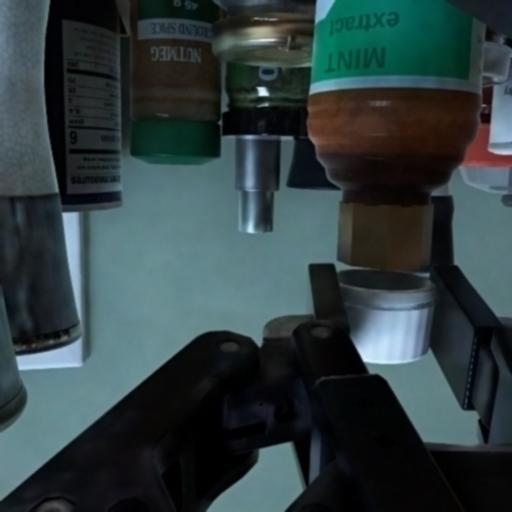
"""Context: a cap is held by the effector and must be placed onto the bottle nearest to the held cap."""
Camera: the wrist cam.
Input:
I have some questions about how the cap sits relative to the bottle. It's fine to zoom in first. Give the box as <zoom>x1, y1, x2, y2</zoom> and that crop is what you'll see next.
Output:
<zoom>270, 210, 460, 400</zoom>
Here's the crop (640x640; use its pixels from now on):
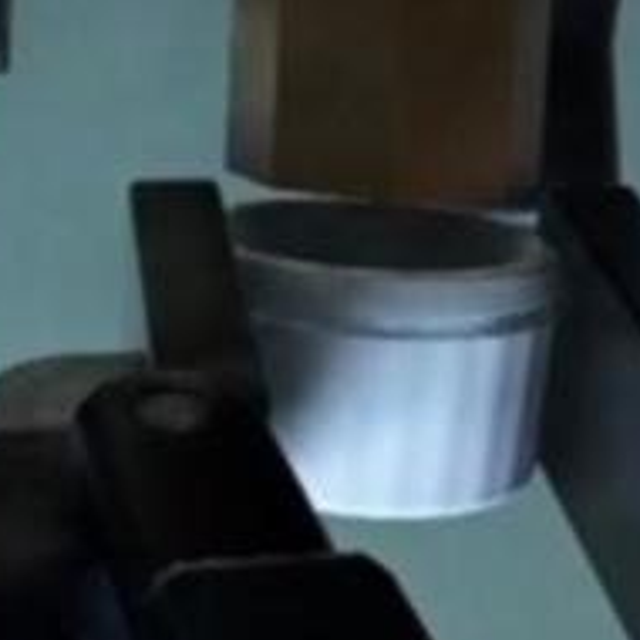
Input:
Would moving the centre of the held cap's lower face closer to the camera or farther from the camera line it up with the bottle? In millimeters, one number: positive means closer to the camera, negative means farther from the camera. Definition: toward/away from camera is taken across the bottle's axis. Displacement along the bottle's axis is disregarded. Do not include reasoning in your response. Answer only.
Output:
-1.5
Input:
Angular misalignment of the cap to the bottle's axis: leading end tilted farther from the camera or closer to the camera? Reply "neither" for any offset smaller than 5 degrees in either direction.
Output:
neither
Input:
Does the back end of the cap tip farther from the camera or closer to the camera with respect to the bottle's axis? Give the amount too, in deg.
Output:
Farther, 1 degree
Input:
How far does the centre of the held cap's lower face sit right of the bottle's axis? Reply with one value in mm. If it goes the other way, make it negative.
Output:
-0.3
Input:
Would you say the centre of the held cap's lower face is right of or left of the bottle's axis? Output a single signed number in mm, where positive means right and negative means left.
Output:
-0.3
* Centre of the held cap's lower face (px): [372, 233]
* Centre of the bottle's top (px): [380, 176]
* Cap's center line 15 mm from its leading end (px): [362, 413]
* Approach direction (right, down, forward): [0.02, -0.99, -0.15]
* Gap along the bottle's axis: 4.4 mm
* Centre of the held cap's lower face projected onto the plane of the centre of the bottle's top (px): [375, 179]
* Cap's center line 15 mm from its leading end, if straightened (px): [362, 414]
